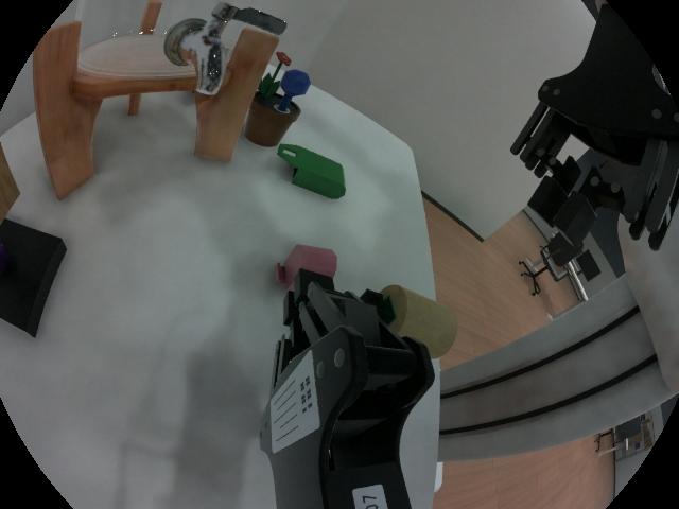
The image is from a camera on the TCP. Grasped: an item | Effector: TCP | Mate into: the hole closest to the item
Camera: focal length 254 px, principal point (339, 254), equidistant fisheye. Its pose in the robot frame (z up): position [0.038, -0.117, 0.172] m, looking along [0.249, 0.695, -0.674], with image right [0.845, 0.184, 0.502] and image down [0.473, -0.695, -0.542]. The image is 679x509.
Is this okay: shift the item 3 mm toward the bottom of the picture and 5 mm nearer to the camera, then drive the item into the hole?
Not yet. Tilt the item's back end 2.1 deg toward the top of the picture and 2.8 deg nearer to the camera, pivoting on its leading end. Roll it 7.0 deg anticlockwise, as seen from its back end. Then make that move, and slide it straight in.
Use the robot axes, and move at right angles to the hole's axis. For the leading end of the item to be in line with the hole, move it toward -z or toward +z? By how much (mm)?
2 mm +z
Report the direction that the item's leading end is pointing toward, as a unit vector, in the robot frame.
[0.99, 0.12, 0.06]
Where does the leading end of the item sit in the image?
(379, 307)
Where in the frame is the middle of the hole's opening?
(384, 314)
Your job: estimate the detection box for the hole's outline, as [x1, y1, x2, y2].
[374, 296, 395, 333]
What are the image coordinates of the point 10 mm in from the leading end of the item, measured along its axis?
(364, 302)
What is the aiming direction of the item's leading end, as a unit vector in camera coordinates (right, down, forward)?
[0.89, 0.35, 0.29]
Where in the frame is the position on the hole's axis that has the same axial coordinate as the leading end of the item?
(381, 313)
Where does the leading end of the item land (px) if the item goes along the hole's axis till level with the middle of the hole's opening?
(382, 308)
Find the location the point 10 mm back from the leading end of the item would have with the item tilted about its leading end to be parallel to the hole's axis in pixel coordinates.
(365, 301)
